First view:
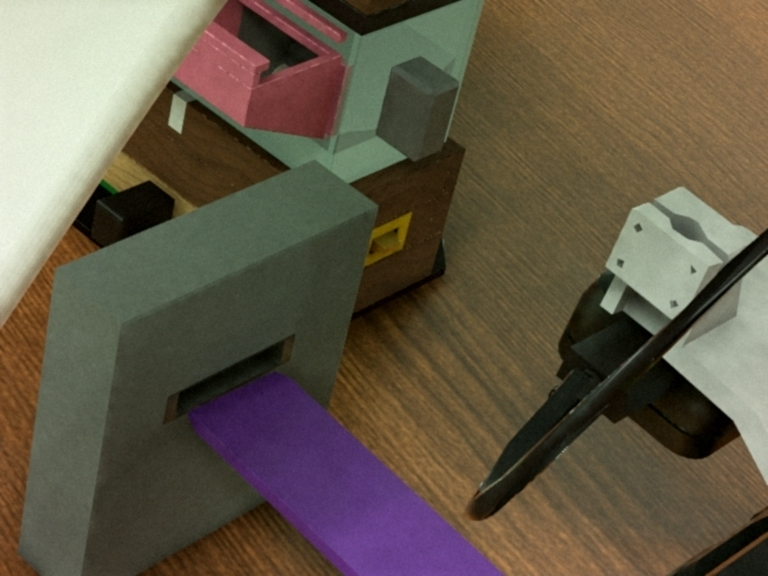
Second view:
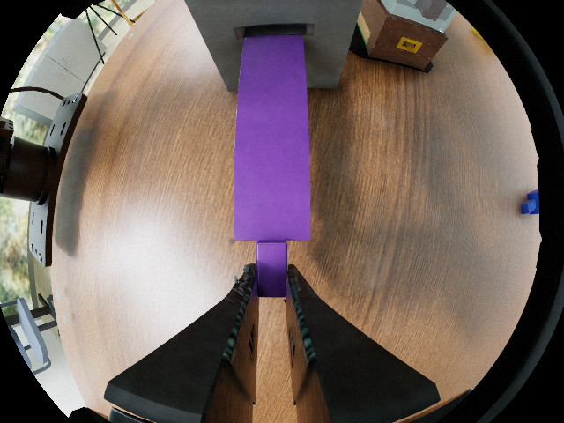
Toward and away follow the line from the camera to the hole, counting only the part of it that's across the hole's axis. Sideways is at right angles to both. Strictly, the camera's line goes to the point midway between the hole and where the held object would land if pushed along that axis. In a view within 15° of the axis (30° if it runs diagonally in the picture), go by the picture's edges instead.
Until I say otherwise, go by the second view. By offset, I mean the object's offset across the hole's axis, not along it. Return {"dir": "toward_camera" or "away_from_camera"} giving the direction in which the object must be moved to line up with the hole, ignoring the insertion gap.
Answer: {"dir": "toward_camera"}
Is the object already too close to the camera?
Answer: No
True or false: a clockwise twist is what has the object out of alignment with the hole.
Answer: True
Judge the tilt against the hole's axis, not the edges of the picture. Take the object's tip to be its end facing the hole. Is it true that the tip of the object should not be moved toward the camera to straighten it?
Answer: Yes
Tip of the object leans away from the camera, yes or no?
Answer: No
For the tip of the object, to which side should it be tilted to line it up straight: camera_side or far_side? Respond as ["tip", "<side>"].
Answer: ["tip", "far_side"]
